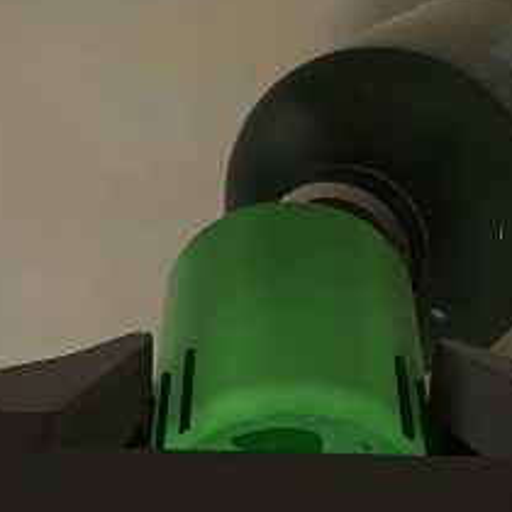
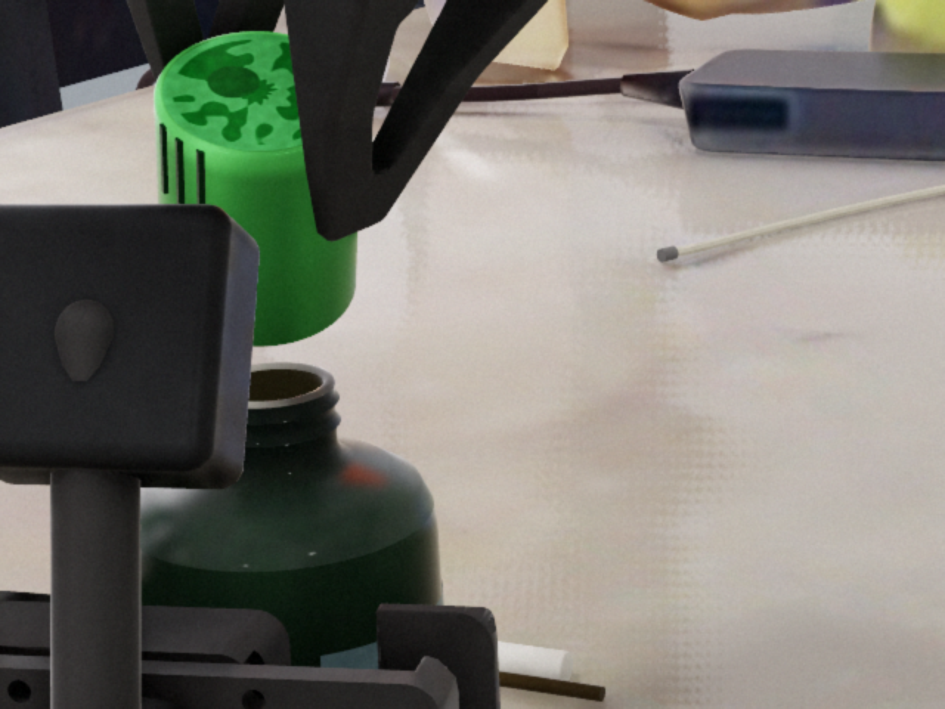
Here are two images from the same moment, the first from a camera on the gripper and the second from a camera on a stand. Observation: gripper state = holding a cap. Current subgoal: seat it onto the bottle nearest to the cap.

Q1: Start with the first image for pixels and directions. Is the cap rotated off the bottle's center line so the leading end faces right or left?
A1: Left
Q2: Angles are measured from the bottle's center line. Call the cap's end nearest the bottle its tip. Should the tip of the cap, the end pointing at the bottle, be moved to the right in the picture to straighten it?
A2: Yes
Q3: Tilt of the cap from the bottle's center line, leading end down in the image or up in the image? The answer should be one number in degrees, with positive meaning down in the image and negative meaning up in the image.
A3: -16
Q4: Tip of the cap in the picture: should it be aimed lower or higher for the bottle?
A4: lower
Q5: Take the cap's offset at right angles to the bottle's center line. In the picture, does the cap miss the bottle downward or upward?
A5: It misses downward in the picture.
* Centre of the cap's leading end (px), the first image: x=288, y=305
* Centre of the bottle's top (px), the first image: x=331, y=261
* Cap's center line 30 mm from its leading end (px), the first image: x=290, y=439
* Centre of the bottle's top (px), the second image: x=269, y=381
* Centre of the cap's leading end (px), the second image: x=258, y=281
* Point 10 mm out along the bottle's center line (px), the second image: x=265, y=331
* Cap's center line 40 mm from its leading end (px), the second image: x=258, y=113
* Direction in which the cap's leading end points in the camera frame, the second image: [-0.05, 0.73, 0.69]
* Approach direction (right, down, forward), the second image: [0.05, 0.95, 0.31]
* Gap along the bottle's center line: 20 mm
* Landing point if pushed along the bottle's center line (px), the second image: x=266, y=382
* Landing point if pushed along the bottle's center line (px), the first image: x=332, y=266
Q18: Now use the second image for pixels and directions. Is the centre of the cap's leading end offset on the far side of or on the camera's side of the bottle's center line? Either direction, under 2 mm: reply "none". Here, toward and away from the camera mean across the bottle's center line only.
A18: none
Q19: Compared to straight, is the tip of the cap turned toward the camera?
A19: No
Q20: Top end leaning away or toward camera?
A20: toward
